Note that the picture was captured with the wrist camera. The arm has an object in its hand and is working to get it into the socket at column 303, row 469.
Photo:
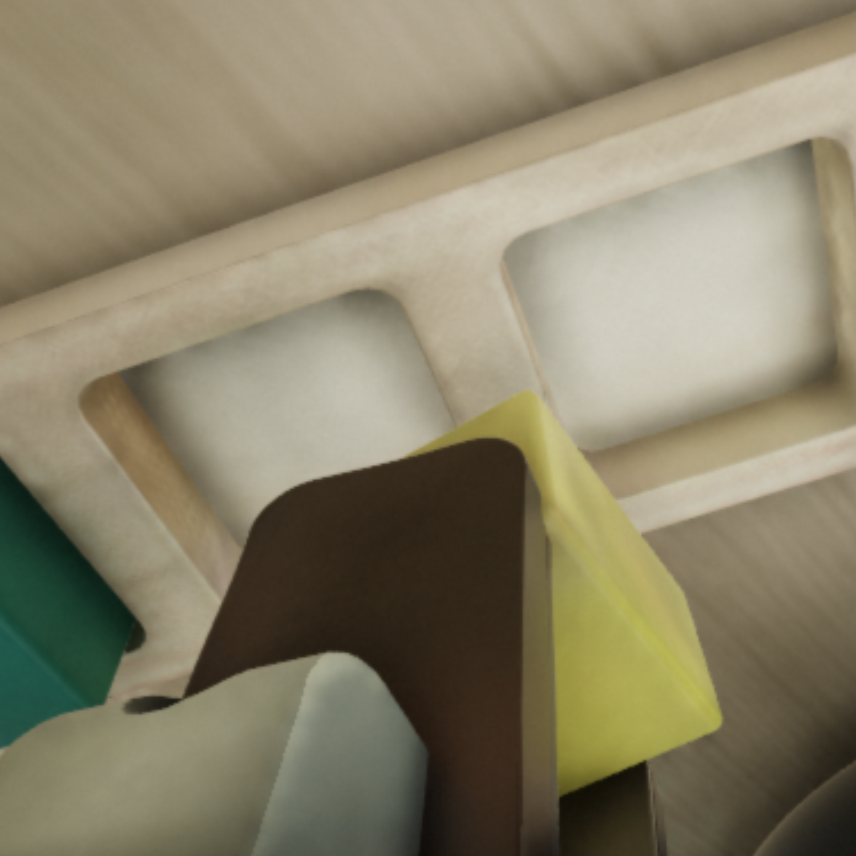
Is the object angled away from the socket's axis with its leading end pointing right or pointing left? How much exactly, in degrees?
right, 1°
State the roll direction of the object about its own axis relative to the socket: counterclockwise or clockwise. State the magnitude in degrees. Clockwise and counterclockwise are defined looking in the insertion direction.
counterclockwise, 14°
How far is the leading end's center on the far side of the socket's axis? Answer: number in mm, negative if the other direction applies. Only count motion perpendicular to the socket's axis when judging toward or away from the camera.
-6.8
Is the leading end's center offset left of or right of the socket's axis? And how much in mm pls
right, 19.3 mm
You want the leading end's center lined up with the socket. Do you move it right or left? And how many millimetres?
left, 19.3 mm
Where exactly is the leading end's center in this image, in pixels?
(475, 568)
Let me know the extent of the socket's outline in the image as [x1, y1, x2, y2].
[60, 278, 505, 620]
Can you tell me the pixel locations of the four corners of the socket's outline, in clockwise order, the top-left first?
(60, 389), (389, 278), (505, 537), (235, 620)
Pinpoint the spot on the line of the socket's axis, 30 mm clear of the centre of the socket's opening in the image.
(266, 662)
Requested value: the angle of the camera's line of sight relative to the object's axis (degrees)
45°
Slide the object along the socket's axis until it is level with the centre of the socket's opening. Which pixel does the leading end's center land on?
(465, 433)
